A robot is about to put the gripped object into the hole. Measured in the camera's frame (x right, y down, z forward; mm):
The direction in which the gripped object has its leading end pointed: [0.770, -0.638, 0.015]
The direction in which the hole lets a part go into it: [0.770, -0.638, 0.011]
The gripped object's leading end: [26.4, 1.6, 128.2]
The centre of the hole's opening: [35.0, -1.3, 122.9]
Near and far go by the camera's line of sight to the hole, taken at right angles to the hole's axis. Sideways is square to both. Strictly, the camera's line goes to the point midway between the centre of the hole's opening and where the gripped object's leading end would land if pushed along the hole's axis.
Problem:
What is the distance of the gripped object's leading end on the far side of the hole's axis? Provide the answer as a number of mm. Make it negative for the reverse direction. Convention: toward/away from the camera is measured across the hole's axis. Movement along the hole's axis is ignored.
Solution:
+4.8
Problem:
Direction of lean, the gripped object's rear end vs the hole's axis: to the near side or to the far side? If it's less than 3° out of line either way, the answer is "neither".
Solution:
neither
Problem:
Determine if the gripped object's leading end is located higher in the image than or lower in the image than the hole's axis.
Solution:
Higher
